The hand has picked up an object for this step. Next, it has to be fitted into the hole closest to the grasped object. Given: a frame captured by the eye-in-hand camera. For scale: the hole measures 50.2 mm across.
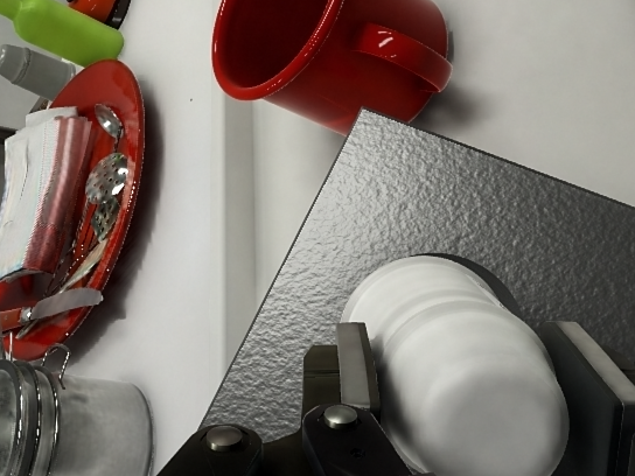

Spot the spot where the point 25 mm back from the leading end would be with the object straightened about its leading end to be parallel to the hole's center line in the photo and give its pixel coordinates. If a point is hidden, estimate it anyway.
(414, 326)
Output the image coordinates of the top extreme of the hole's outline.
(429, 252)
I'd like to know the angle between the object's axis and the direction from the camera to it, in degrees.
16
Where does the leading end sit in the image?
(422, 339)
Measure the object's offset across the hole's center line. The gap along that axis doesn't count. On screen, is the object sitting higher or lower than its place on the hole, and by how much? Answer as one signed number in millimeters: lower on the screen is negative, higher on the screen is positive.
-1.0 mm
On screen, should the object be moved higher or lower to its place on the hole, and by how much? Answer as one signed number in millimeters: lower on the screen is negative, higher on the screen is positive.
+1.0 mm
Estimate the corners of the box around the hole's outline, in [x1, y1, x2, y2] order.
[346, 253, 527, 433]
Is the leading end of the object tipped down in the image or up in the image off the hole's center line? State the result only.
up
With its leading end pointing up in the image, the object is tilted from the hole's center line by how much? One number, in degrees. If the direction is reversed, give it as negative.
+20
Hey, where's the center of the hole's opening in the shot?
(434, 339)
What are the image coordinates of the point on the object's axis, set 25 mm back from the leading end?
(440, 363)
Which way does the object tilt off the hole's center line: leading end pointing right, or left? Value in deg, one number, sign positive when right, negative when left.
-13
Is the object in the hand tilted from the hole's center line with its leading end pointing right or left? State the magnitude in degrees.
13 degrees left
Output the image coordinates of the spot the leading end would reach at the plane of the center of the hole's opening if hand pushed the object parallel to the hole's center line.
(425, 343)
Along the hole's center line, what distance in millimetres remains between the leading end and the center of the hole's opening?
Hard to tell when looking along the axis: about 0 to 15 mm. A side view would help.
